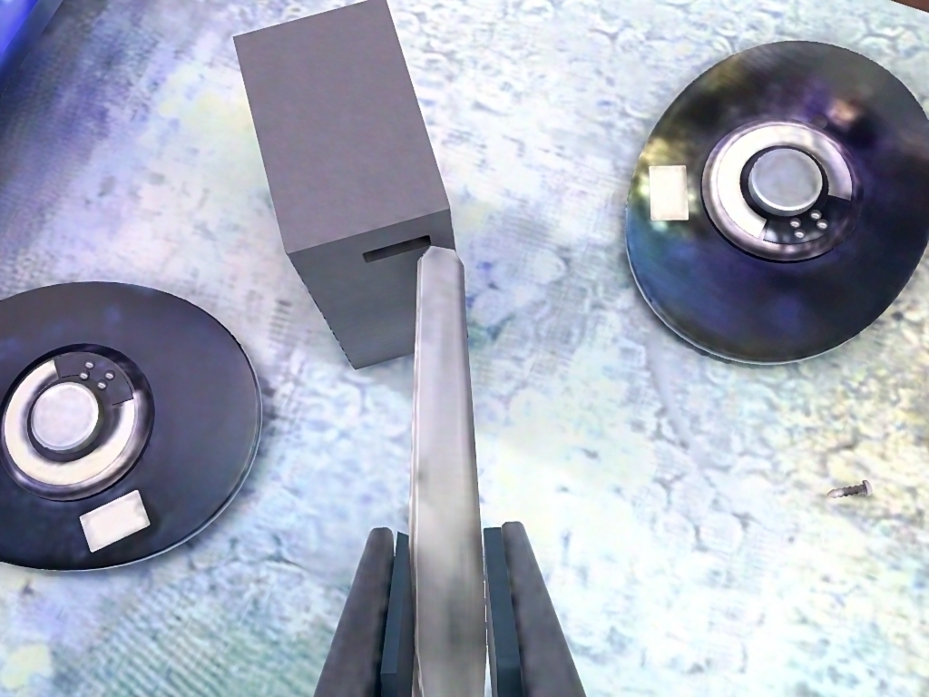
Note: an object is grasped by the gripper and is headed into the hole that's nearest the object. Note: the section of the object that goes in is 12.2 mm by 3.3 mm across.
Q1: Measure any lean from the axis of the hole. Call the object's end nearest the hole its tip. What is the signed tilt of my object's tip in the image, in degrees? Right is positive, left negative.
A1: 14°
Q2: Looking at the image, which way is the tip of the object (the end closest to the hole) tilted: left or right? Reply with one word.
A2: right
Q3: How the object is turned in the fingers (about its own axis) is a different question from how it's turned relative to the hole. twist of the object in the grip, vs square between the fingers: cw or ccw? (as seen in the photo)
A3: cw
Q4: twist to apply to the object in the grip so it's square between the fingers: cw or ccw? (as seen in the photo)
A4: ccw
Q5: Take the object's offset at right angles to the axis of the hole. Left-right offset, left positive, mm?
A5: -8.3 mm
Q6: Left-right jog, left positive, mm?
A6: 8.3 mm
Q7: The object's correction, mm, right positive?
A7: -8.3 mm
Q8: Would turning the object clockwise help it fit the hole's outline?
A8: No.
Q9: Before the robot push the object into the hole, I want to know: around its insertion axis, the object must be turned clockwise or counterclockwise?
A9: Counterclockwise
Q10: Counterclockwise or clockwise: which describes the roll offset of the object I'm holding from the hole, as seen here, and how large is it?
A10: Clockwise, 29°.
